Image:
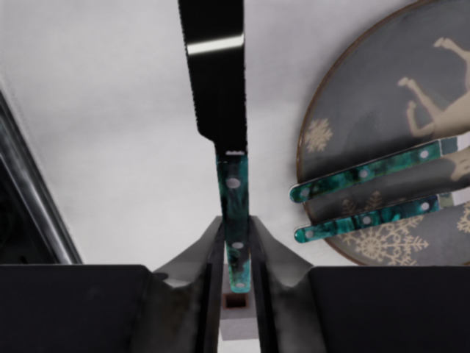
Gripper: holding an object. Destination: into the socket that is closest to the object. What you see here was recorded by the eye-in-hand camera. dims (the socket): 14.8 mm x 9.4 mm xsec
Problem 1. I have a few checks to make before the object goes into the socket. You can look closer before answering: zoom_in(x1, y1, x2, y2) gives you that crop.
zoom_in(190, 230, 290, 330)
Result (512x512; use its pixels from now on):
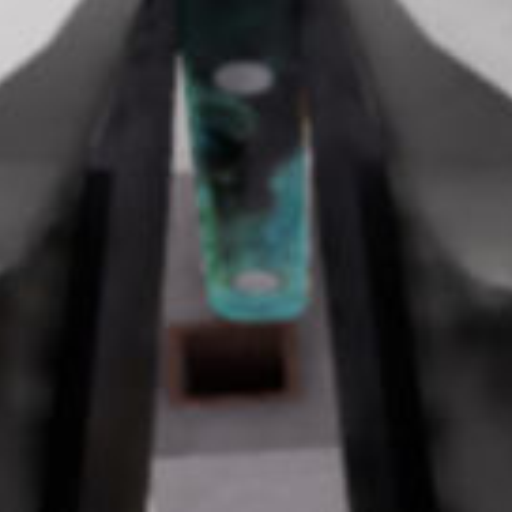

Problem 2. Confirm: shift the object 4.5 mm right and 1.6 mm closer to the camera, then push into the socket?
No. That move goes the wrong way. Roll the object 3° counterclockwise, as seen from its rear end. Shift the object 4.5 mm left and 1.6 mm closer to the camera. Then guide it straight in.

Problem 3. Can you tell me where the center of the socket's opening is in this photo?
[232, 361]

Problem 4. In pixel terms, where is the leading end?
[260, 296]

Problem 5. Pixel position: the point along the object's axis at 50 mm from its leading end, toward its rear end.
[247, 93]

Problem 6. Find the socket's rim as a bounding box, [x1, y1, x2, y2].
[178, 324, 288, 399]

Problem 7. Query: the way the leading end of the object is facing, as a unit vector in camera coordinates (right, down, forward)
[0.04, 0.71, 0.70]

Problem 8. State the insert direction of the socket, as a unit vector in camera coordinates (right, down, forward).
[0.05, 0.72, 0.70]

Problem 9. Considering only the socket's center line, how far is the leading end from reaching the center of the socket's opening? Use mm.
15.4 mm

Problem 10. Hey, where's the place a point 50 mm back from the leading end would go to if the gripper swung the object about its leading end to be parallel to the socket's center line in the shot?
[245, 90]
